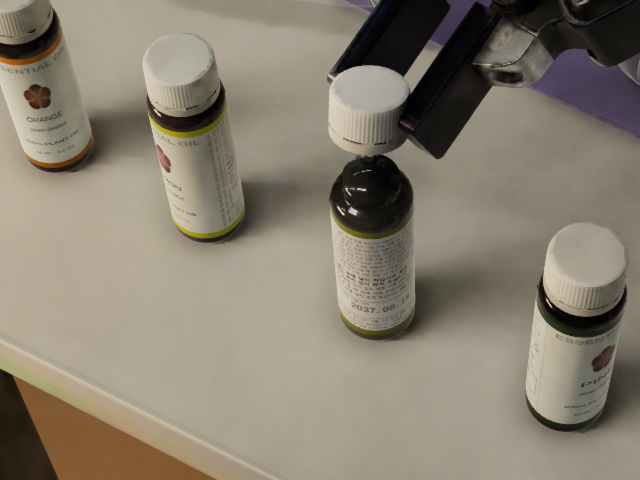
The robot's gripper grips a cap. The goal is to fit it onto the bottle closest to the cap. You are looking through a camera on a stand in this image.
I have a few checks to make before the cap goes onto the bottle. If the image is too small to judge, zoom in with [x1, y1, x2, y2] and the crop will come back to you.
[280, 60, 470, 250]
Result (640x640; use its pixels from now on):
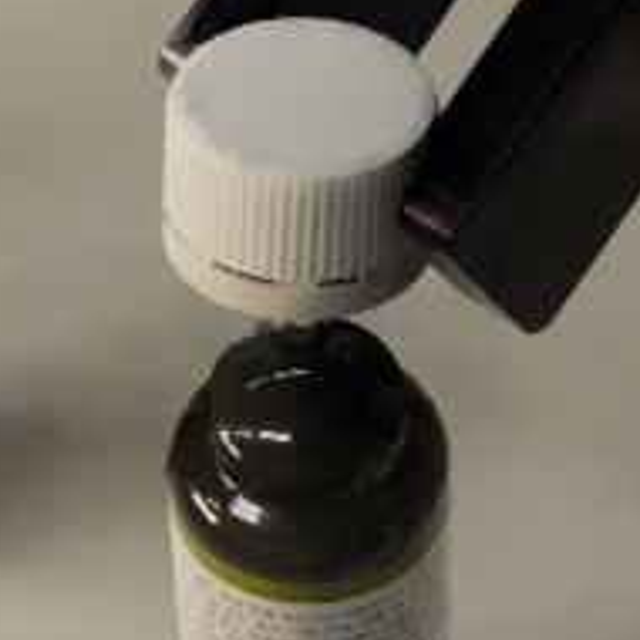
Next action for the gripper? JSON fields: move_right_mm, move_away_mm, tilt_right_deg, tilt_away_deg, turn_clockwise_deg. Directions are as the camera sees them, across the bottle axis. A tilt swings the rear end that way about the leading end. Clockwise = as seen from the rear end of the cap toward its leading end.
{"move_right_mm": 0.0, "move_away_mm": 0.4, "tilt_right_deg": -3, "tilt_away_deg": -12, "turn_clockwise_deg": 0}
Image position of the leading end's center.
(299, 235)
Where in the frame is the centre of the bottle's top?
(306, 391)
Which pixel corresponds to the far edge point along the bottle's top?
(302, 312)
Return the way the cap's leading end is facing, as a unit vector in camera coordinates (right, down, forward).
[0.00, 0.73, 0.69]
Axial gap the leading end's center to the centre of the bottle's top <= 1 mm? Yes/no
No
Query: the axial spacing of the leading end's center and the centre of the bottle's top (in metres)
0.0209
